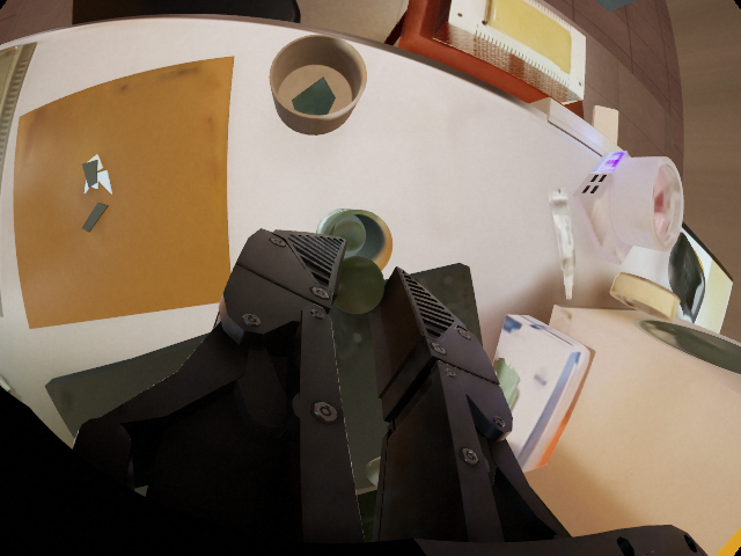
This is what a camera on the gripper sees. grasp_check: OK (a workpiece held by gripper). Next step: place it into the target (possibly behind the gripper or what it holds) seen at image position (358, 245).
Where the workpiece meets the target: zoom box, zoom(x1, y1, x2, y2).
zoom(260, 160, 430, 330)
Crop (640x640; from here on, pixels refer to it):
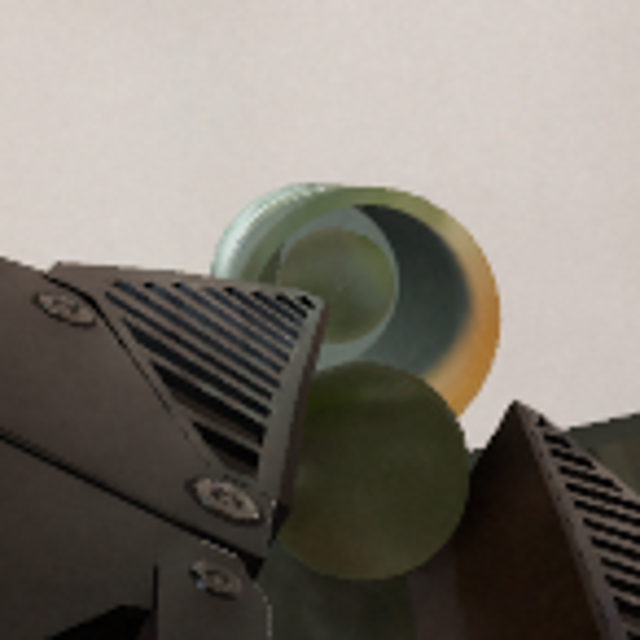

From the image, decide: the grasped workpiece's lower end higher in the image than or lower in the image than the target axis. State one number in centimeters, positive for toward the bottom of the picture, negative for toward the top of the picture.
1.50

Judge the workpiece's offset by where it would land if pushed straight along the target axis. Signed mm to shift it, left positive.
-4.2 mm

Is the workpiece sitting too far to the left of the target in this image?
Yes

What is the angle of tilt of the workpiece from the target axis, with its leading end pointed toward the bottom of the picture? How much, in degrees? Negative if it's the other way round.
-0.7

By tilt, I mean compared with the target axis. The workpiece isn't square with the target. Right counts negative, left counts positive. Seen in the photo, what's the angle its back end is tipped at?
15.6°

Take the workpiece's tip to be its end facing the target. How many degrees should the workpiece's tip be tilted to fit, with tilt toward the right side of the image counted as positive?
-15.6°
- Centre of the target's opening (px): (369, 323)
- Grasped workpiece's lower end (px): (364, 464)
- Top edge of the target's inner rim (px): (368, 203)
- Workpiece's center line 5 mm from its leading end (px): (360, 475)
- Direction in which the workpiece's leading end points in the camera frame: [0.06, -0.24, 0.97]
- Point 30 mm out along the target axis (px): (416, 356)

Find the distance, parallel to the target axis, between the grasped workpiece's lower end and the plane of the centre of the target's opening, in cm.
Unclear from nearly end-on: roughly 0.50 to 2.20 cm. A side view would settle it.
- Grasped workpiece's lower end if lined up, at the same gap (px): (397, 343)
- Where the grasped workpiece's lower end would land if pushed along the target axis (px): (340, 431)
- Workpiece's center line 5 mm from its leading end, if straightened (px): (371, 474)
